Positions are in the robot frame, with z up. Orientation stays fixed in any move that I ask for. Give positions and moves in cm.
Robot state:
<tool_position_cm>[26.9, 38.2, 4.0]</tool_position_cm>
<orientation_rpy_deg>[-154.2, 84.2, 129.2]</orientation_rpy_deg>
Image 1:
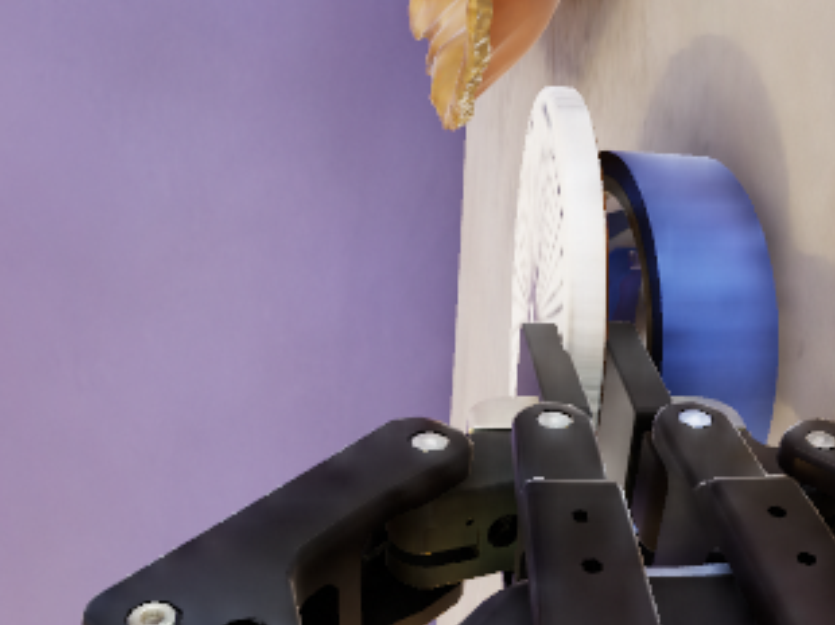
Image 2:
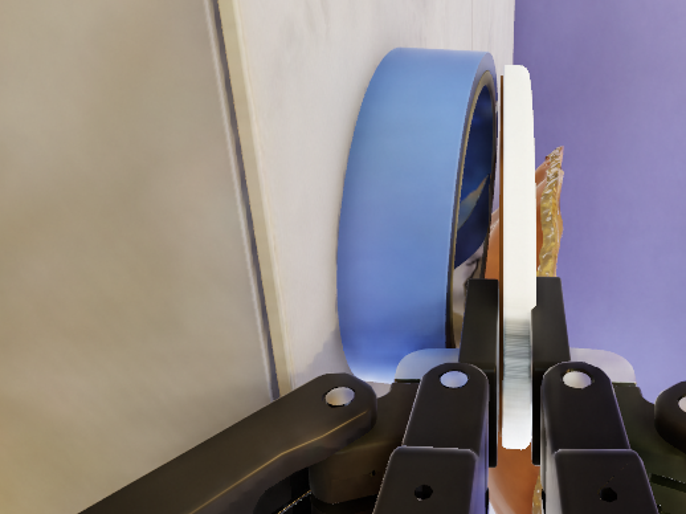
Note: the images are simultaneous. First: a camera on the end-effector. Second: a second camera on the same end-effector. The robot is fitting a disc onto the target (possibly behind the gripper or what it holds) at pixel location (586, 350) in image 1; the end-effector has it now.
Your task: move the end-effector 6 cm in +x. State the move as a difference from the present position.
[6.0, 0.0, 0.0]
